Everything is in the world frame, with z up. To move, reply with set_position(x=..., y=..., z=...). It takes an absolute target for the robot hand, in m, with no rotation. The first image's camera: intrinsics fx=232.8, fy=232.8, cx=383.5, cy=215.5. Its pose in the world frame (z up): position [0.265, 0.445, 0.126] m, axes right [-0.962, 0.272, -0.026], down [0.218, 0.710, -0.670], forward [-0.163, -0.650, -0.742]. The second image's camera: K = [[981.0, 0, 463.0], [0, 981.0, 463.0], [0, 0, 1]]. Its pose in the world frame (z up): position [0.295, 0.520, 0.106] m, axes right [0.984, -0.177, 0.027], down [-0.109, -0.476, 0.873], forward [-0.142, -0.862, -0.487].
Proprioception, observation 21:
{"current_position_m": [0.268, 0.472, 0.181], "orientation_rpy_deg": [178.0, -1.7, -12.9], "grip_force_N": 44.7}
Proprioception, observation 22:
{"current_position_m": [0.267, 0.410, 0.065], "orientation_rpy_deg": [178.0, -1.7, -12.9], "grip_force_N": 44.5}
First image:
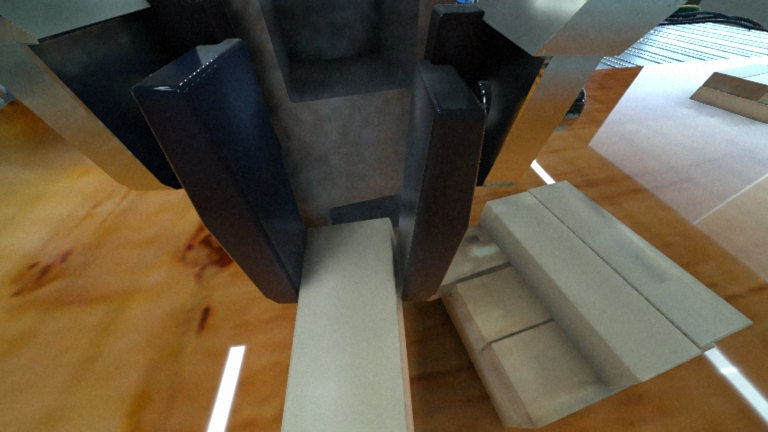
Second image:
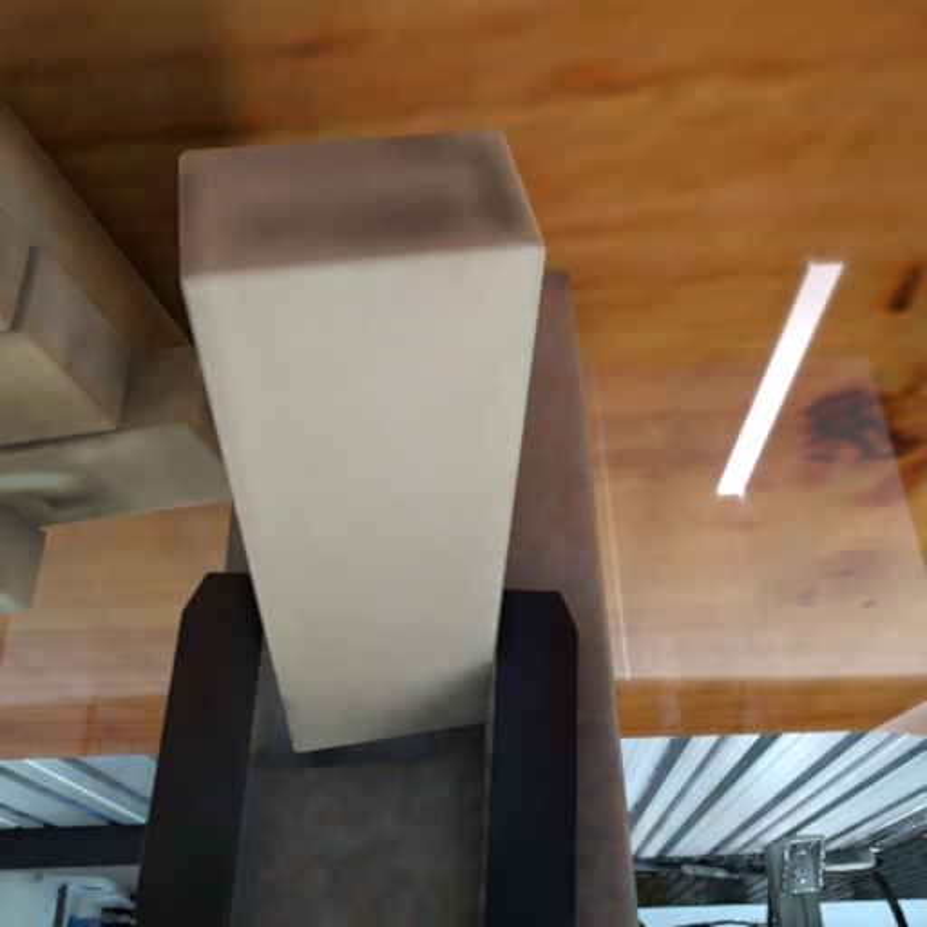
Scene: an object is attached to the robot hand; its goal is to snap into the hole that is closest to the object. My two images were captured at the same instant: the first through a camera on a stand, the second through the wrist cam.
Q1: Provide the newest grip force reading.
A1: 44.5 N
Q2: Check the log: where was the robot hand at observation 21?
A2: [0.268, 0.472, 0.181]
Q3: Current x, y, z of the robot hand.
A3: [0.267, 0.410, 0.065]
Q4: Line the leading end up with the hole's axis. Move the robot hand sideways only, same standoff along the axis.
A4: set_position(x=0.261, y=0.410, z=0.066)
